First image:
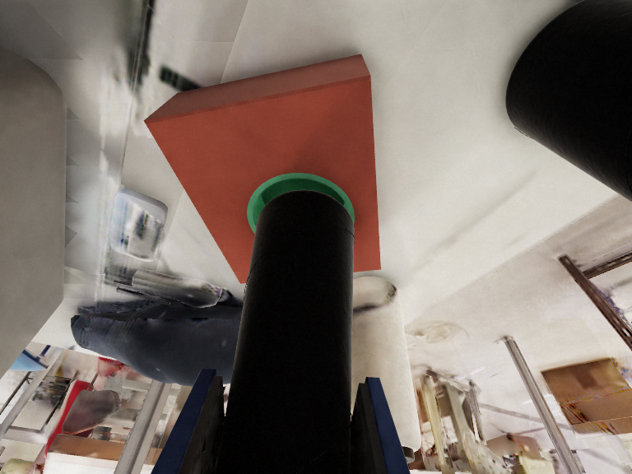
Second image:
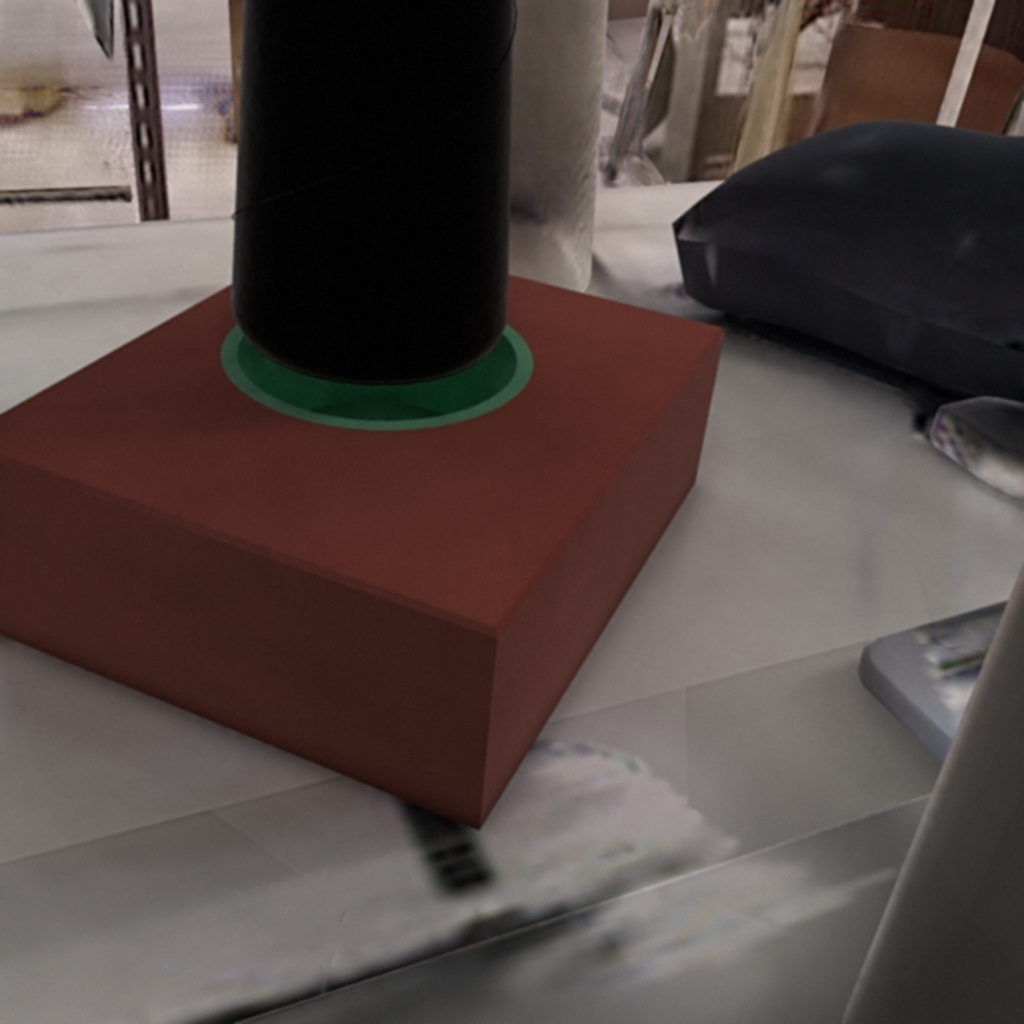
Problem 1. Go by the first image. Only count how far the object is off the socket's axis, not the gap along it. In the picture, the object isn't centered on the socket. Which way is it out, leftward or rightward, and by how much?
Rightward, 2.5 mm

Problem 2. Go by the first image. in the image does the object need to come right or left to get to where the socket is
left

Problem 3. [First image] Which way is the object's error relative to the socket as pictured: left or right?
Right
